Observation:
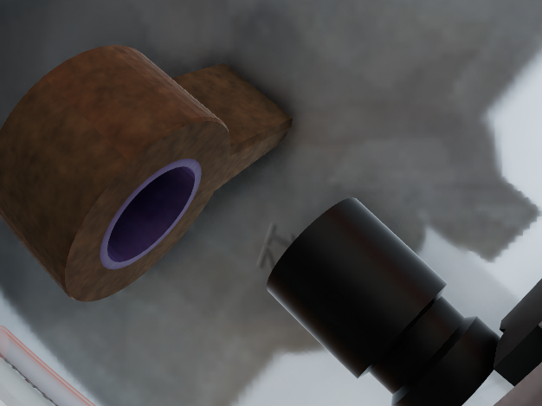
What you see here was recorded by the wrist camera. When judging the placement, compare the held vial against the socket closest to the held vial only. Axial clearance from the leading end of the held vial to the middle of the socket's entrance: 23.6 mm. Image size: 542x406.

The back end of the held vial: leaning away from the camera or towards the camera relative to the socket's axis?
Towards

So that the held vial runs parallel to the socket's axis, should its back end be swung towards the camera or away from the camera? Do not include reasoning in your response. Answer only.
Away

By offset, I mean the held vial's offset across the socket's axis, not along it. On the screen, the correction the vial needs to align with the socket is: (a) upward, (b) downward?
(b) downward

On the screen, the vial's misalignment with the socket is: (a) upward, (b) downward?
(a) upward

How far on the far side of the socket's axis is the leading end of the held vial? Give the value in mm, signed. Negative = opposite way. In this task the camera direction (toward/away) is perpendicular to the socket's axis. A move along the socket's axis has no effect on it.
-4.1

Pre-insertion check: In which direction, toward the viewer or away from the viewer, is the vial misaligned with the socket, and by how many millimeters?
Toward the viewer, 4.1 mm

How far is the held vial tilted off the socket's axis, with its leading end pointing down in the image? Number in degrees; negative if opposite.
-4

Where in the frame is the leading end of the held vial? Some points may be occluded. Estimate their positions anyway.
(312, 245)

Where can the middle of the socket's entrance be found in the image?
(152, 215)

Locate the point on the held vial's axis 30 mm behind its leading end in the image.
(464, 388)

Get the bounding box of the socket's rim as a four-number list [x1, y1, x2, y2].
[107, 166, 194, 261]

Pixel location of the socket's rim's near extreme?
(130, 201)

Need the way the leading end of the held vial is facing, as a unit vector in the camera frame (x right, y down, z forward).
[-0.73, -0.68, 0.12]

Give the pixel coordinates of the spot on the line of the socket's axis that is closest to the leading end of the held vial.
(259, 313)

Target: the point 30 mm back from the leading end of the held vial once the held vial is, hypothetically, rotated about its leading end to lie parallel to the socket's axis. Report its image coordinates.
(470, 376)

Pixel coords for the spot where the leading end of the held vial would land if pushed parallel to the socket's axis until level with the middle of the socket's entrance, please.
(199, 147)

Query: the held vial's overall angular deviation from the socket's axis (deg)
7°
